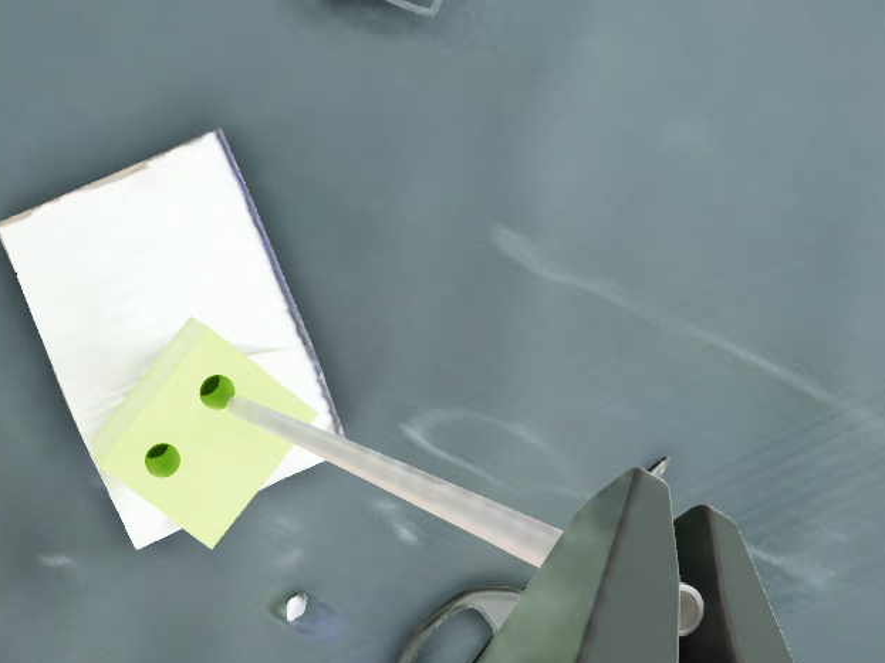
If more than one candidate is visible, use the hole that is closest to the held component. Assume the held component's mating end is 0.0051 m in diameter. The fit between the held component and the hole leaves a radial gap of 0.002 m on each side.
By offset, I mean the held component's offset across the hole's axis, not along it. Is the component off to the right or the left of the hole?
It's off to the right.

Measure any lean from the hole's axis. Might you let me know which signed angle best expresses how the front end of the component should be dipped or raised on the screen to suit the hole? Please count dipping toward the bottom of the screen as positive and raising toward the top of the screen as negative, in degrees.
-2°

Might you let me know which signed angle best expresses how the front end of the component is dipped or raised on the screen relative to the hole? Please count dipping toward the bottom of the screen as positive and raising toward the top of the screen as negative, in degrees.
+2°

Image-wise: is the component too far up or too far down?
Too far down

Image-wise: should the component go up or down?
Up

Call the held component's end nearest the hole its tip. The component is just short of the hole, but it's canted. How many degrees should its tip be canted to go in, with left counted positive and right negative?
-3°

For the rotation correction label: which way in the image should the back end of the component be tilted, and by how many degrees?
Left, 3°
